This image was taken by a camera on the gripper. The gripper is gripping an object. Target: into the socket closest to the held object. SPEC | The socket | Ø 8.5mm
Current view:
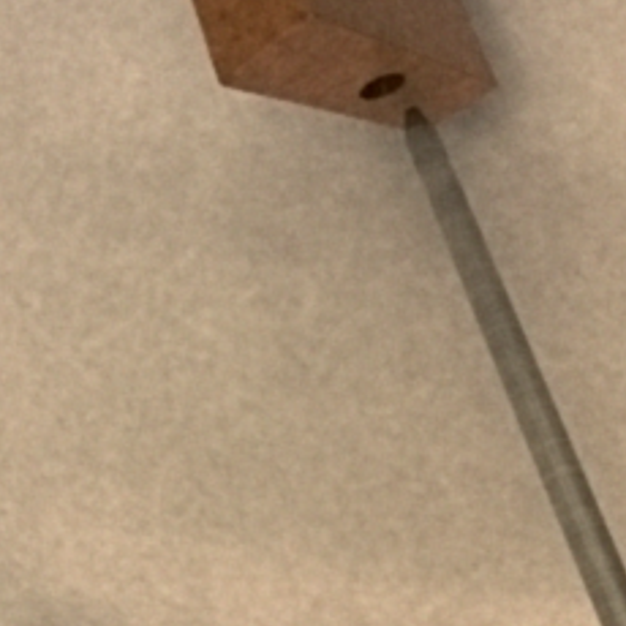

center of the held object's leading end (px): [411, 111]
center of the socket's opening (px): [382, 86]
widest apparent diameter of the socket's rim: 50 px
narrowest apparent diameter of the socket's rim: 21 px
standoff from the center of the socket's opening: 2.3 mm
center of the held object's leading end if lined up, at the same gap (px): [386, 97]
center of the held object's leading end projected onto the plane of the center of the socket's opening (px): [406, 100]
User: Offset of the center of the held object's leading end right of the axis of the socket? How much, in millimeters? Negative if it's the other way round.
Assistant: 3.0
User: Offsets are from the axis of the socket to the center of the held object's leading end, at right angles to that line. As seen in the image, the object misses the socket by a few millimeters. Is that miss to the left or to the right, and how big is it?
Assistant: To the right, 3.0 mm
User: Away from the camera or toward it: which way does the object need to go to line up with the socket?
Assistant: toward
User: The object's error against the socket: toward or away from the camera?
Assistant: Away
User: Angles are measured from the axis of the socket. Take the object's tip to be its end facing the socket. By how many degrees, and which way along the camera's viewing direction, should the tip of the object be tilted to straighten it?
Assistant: 21° toward the camera
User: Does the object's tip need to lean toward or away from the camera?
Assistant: It needs to lean toward the camera.
